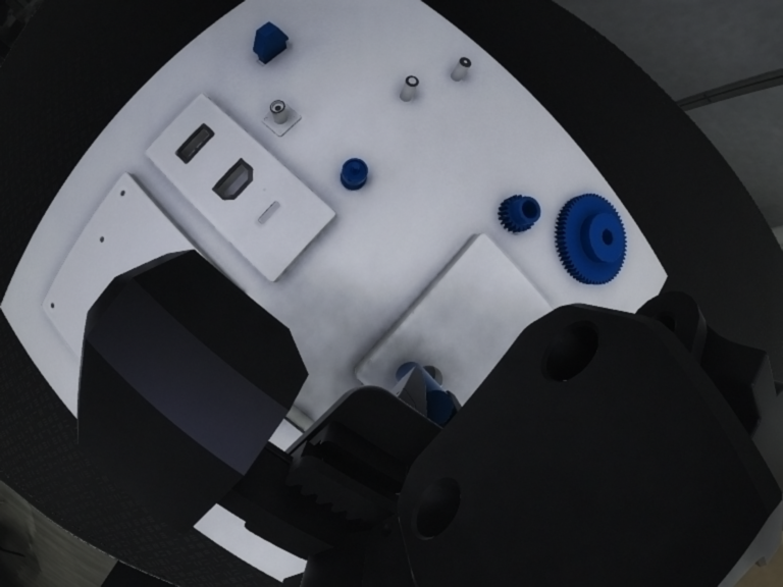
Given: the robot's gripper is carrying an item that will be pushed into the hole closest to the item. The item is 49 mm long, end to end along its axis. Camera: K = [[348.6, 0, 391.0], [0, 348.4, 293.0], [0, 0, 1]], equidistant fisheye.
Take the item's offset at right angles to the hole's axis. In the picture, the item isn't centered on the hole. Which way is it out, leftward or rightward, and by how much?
Leftward, 9.9 mm
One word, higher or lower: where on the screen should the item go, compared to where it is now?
lower
